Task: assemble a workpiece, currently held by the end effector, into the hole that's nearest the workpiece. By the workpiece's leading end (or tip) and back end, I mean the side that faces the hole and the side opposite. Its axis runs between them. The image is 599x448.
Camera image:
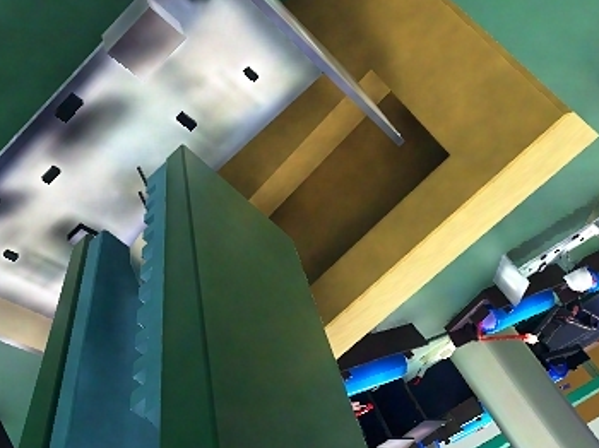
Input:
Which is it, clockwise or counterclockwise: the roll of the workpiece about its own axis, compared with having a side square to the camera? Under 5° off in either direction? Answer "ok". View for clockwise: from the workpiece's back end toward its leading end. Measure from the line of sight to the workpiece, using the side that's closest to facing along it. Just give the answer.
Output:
Clockwise
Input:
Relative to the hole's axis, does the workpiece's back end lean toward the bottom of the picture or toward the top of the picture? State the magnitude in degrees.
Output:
20° up
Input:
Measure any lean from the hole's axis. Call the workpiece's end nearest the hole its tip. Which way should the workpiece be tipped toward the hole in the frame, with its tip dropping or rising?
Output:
rising
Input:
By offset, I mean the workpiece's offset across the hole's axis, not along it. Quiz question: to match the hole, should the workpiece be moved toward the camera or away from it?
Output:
Toward it
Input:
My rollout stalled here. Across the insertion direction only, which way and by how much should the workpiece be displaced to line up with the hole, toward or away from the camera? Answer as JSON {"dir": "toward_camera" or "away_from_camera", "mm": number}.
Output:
{"dir": "toward_camera", "mm": 3.4}
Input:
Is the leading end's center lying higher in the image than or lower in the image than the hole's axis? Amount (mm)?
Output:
1.1 mm higher
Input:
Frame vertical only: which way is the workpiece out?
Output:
Toward the top
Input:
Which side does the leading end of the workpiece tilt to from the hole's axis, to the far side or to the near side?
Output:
Near side
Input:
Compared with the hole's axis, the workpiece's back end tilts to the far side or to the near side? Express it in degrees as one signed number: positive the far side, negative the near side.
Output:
9
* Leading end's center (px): [232, 235]
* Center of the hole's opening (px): [274, 245]
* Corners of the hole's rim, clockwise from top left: [371, 68], [450, 155], [189, 398], [144, 312]
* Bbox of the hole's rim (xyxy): [144, 68, 450, 398]
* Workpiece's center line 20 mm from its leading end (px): [154, 185]
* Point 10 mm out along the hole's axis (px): [242, 242]
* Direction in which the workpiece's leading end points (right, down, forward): [0.66, 0.44, 0.61]
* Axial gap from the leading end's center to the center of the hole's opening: 8.8 mm
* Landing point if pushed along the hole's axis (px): [260, 238]
